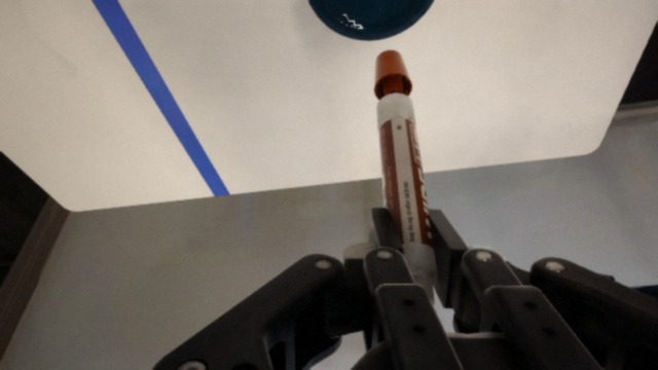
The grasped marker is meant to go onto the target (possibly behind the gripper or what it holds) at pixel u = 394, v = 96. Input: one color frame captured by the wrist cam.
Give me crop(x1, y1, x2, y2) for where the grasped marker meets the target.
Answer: crop(350, 70, 460, 180)
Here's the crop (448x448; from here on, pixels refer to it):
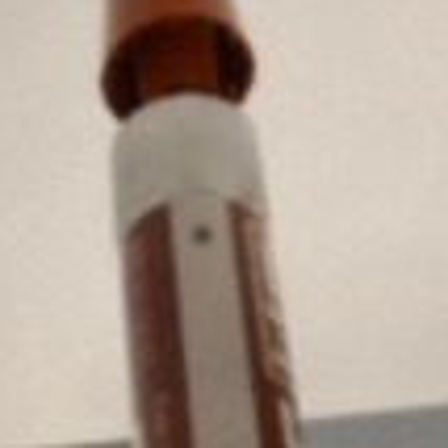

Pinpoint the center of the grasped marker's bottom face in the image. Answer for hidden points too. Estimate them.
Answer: (183, 150)

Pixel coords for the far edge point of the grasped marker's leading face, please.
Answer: (191, 204)

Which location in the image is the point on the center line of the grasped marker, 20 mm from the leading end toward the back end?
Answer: (197, 270)

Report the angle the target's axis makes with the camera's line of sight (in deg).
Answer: 39

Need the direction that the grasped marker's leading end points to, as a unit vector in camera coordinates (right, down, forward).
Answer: [0.02, -0.79, 0.61]

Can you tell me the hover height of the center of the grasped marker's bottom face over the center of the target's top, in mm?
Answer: 2.7

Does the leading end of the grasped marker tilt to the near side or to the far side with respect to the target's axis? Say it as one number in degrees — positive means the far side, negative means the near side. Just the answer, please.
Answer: -2

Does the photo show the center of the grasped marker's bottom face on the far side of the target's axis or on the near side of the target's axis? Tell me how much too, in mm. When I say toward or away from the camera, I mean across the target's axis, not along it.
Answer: 4.3 mm to the far side

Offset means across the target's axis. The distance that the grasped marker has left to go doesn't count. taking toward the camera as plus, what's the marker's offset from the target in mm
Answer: -4.3 mm

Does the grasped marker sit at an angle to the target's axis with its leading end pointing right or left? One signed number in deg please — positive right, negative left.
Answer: 1

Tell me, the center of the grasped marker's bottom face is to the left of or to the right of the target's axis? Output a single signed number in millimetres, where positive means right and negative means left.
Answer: -0.6

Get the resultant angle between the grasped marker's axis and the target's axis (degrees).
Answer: 2
